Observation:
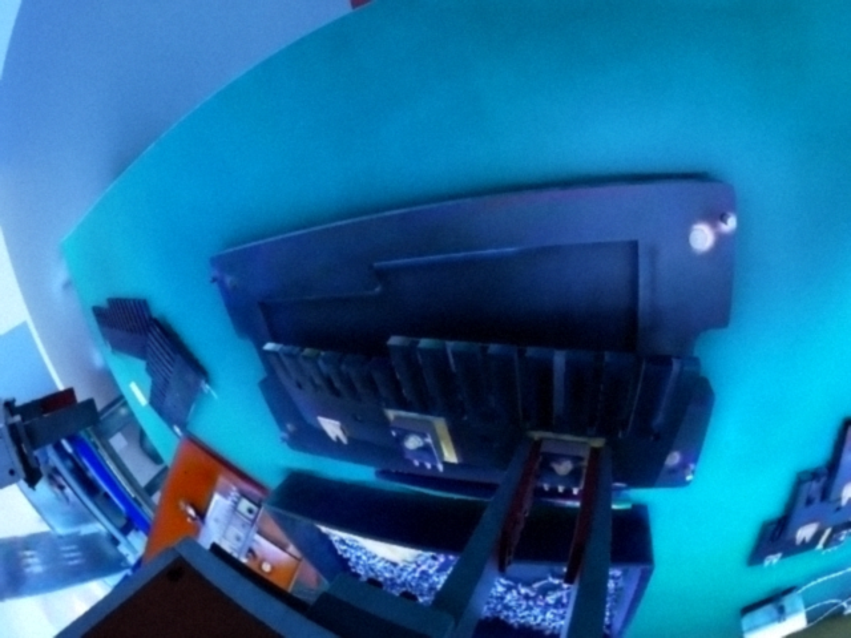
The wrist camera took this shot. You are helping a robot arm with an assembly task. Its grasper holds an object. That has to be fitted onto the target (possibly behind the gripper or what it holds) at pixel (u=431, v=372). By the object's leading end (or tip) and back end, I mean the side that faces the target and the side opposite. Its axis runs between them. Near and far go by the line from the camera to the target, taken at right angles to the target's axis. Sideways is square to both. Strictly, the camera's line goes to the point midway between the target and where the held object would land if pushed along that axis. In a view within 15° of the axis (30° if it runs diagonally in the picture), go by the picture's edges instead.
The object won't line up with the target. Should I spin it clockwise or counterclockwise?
Spin it 3° counterclockwise.

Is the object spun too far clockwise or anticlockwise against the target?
clockwise

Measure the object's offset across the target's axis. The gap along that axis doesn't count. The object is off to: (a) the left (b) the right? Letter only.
b

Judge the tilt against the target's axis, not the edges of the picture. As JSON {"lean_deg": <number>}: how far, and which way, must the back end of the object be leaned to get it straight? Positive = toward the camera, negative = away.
{"lean_deg": 11}

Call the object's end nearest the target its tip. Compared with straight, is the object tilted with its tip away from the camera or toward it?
It's tilted with its tip toward the camera.

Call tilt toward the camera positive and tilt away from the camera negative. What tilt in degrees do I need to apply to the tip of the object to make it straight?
-11°
